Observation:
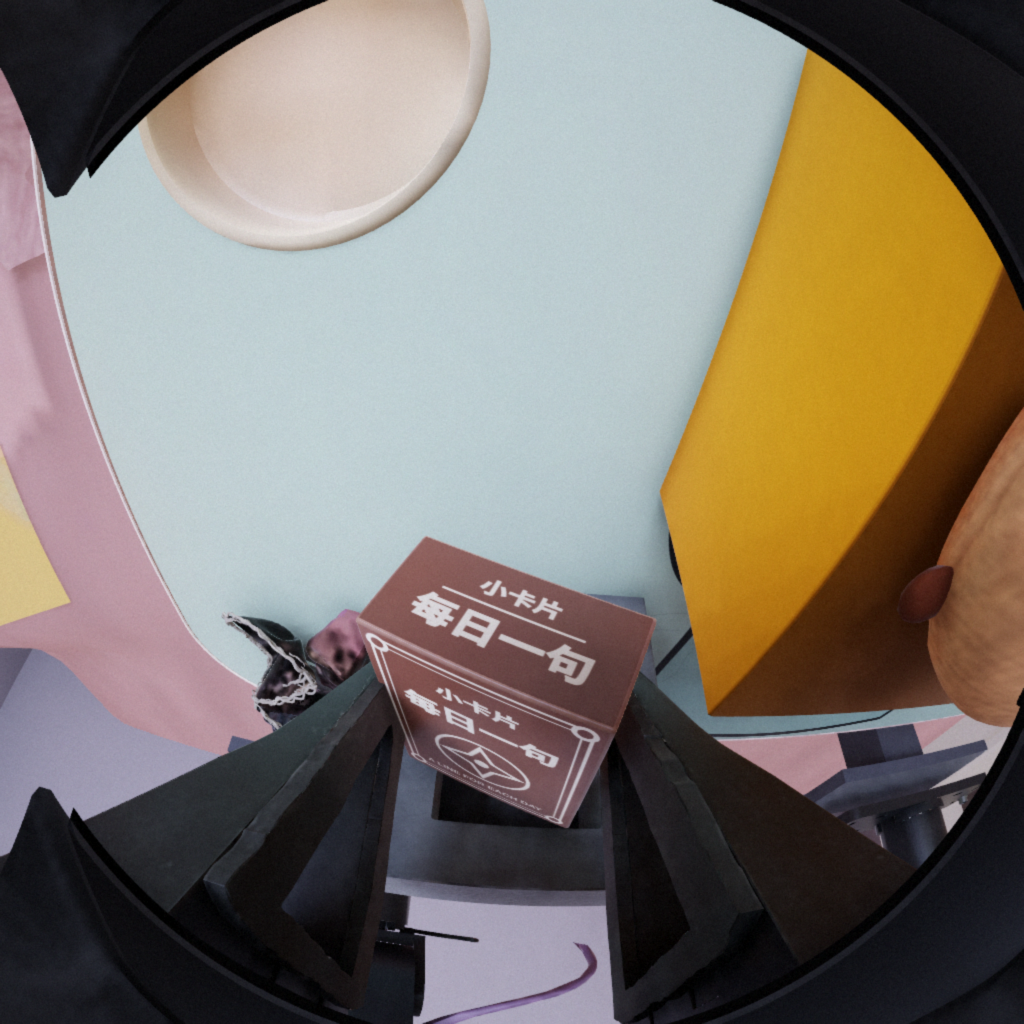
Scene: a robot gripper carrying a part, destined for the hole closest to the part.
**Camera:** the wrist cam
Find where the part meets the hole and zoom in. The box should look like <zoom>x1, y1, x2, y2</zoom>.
<zoom>280, 510, 700, 930</zoom>
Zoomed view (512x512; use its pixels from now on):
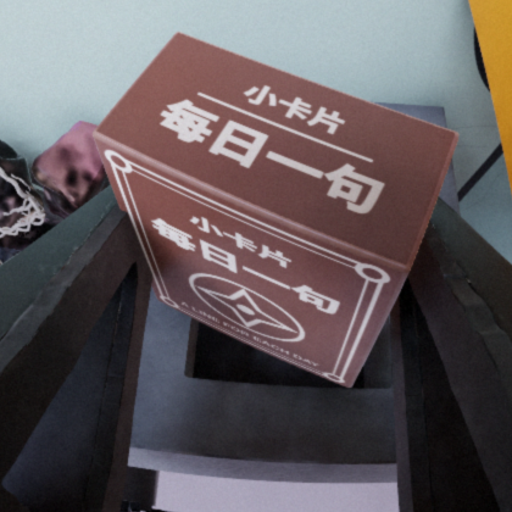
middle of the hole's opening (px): [291, 334]
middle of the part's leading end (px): [273, 302]
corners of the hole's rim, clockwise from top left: [196, 277], [388, 290], [391, 388], [183, 376]
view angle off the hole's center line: 19°
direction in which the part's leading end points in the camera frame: [-0.02, 0.74, 0.67]

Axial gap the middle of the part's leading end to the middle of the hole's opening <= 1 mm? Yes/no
no
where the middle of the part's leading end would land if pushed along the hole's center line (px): [266, 333]
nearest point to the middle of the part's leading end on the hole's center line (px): [301, 303]

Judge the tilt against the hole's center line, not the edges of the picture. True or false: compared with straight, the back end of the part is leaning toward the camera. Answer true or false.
true

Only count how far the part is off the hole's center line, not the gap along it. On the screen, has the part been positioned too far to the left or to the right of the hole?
It has been positioned too far to the left.

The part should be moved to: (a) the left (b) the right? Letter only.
b

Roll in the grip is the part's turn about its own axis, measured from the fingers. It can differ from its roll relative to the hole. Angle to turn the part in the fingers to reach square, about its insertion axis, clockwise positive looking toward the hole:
-24°

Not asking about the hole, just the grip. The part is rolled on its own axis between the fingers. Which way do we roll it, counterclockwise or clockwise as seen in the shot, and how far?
Counterclockwise, 24°

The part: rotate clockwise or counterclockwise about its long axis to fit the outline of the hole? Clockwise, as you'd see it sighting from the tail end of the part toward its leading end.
counterclockwise

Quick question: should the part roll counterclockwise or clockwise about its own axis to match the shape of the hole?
counterclockwise
